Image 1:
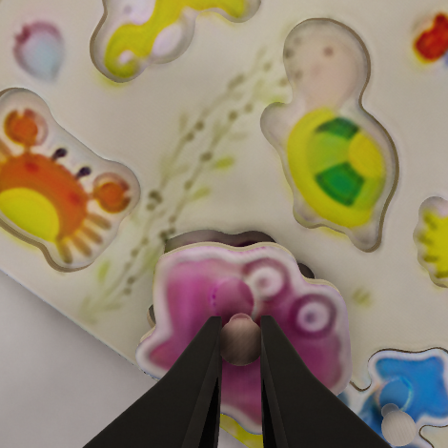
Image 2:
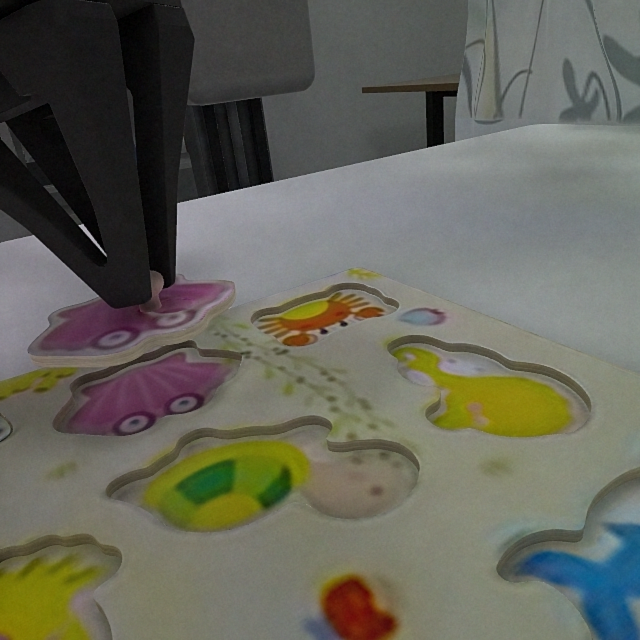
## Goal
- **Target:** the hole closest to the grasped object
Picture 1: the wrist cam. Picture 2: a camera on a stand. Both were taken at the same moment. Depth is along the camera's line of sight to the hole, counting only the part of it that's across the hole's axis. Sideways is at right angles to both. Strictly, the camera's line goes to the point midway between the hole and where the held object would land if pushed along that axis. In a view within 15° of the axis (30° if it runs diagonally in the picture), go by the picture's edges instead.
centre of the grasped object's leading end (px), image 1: (247, 329)
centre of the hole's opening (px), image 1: (238, 302)
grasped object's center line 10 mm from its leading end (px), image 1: (248, 349)
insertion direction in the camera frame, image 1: [-0.05, -0.16, 0.99]
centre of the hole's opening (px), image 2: (152, 384)
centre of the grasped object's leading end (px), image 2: (140, 320)
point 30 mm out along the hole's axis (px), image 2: (129, 308)
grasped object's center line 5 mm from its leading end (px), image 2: (136, 306)
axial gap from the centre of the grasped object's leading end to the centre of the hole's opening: 27.1 mm
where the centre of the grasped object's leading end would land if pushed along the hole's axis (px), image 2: (160, 390)
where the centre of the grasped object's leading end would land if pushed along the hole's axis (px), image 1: (246, 288)
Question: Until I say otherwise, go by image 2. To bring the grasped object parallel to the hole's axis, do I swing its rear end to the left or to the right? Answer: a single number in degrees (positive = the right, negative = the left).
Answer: 0
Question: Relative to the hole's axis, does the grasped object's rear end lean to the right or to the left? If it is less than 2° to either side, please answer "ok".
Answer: ok
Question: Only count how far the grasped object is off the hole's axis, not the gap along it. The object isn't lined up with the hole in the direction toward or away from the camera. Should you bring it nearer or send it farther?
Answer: Farther
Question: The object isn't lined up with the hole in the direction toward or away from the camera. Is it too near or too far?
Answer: Too near
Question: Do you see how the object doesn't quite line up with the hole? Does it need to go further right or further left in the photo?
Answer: It needs to go further left.
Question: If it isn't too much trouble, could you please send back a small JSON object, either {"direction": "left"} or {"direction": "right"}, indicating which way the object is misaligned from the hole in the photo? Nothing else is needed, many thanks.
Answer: {"direction": "right"}
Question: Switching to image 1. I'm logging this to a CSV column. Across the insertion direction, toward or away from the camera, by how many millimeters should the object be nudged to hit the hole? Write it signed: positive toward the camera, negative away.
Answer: -5.5
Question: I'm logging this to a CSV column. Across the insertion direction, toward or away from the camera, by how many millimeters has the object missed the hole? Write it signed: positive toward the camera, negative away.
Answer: 5.5
